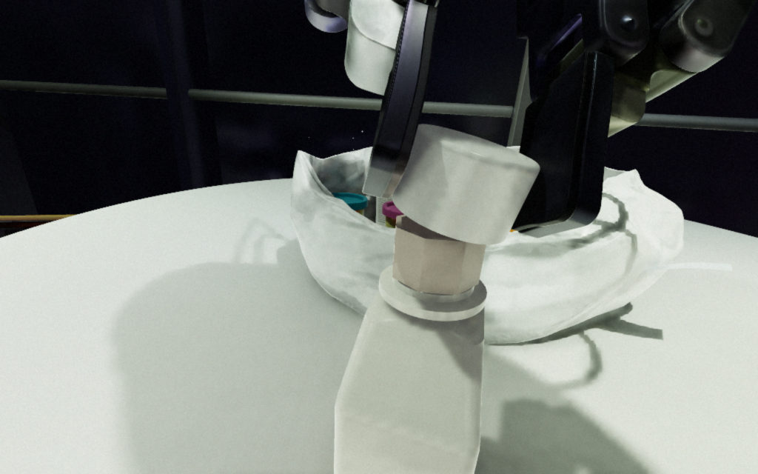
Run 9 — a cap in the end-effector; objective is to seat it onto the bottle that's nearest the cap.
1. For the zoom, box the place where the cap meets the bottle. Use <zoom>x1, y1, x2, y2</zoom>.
<zoom>340, 110, 570, 340</zoom>
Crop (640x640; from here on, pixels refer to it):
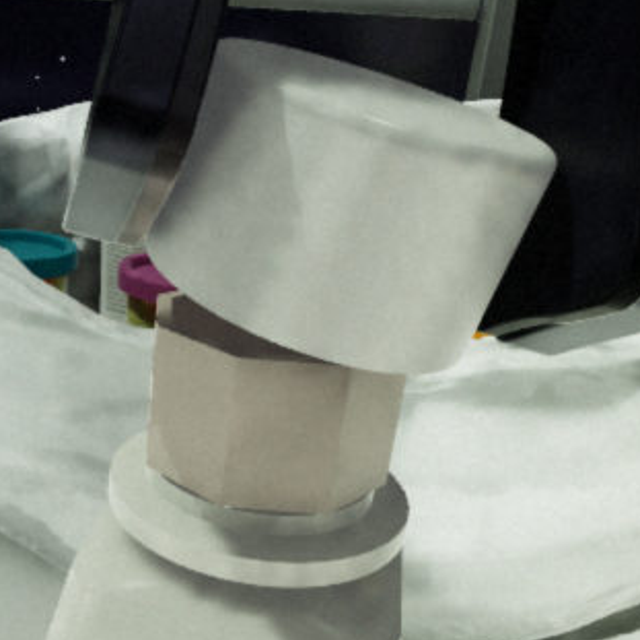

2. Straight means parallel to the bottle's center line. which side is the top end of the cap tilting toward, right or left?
right

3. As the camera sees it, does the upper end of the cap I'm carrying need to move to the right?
No

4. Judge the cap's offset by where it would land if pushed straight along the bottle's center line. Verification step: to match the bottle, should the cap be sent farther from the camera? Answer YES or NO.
YES

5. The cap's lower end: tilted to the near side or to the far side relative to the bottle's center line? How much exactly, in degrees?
Far side, 5 degrees

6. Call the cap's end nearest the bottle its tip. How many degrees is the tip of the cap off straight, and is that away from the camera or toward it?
5°, away from the camera
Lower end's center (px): (302, 285)
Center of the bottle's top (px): (277, 316)
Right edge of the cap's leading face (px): (462, 340)
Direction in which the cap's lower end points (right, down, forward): [-0.26, 0.85, 0.45]
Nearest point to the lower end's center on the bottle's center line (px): (283, 277)
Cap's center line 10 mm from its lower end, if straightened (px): (317, 175)
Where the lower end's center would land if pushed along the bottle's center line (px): (297, 325)
